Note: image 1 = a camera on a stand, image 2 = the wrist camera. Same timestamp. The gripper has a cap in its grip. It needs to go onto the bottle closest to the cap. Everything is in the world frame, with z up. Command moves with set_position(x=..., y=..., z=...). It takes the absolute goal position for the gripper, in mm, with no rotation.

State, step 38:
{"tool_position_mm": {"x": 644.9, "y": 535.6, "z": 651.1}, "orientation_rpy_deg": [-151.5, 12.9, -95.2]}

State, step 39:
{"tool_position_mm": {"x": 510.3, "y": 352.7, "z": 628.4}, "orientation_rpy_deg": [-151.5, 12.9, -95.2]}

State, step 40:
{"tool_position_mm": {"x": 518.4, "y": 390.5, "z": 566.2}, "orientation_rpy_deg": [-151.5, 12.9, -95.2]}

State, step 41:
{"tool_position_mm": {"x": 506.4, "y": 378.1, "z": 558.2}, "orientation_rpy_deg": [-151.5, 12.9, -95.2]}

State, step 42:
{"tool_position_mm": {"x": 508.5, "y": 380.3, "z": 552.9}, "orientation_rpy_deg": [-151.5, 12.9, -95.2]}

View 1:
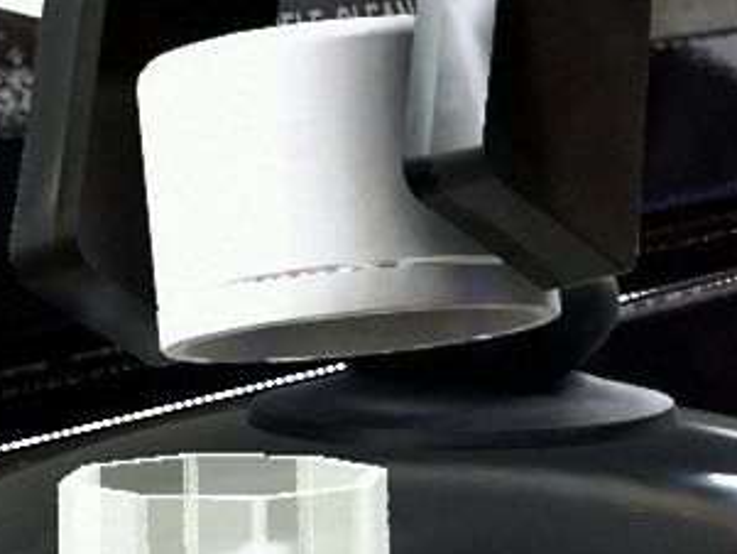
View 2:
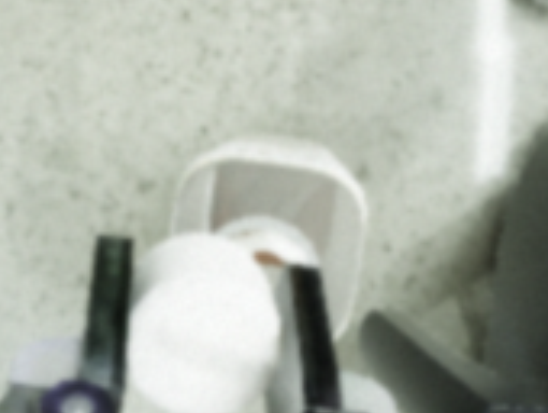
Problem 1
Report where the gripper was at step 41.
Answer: {"x": 506.4, "y": 378.1, "z": 558.2}
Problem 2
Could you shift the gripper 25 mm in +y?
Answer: set_position(x=508.5, y=405.3, z=552.9)
